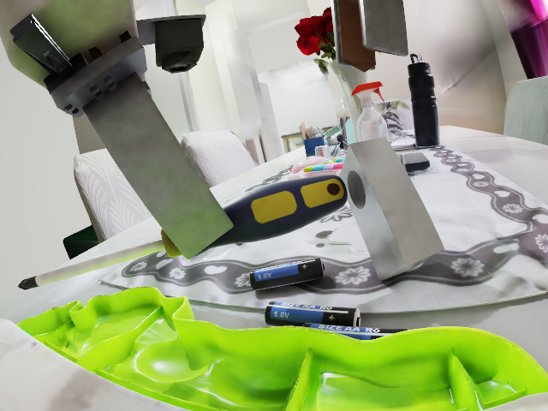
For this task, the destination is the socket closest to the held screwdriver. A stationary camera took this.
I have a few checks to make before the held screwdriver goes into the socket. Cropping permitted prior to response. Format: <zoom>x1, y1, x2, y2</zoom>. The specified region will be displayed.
<zoom>190, 70, 420, 300</zoom>
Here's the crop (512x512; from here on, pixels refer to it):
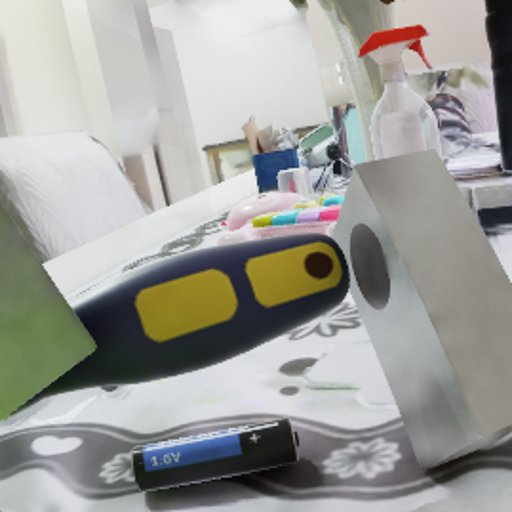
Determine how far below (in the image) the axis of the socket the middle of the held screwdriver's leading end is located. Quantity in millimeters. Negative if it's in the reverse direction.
-2
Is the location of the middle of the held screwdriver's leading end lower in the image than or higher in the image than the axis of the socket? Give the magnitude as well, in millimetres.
2 mm higher
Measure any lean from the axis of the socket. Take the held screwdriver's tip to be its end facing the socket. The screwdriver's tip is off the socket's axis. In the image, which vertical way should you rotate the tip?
Down
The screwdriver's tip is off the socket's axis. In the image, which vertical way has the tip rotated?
Up
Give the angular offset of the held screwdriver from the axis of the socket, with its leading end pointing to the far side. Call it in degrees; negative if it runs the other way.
+13
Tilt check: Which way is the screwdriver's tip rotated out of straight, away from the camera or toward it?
The tip is rotated 13° away from the camera.
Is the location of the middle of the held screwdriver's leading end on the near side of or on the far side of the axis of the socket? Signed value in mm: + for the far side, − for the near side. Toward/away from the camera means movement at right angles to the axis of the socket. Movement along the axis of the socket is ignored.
+5
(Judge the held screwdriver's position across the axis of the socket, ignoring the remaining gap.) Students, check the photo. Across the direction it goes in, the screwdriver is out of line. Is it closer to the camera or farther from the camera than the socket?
Farther
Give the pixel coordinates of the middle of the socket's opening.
(368, 266)
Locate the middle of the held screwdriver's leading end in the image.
(332, 267)
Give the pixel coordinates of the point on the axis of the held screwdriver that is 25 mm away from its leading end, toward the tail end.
(256, 290)
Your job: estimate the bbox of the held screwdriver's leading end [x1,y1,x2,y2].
[312, 232, 354, 301]
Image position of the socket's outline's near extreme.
(387, 262)
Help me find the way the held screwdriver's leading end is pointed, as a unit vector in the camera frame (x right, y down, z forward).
[0.91, -0.27, 0.32]
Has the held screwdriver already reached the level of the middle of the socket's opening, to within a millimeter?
no
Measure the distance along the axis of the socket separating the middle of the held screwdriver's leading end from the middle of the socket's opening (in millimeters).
9
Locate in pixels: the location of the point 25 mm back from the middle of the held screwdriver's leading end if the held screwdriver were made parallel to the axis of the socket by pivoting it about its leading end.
(248, 288)
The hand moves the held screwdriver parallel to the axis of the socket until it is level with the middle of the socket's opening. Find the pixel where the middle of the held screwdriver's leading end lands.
(360, 260)
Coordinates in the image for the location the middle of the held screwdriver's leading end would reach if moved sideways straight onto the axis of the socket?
(340, 274)
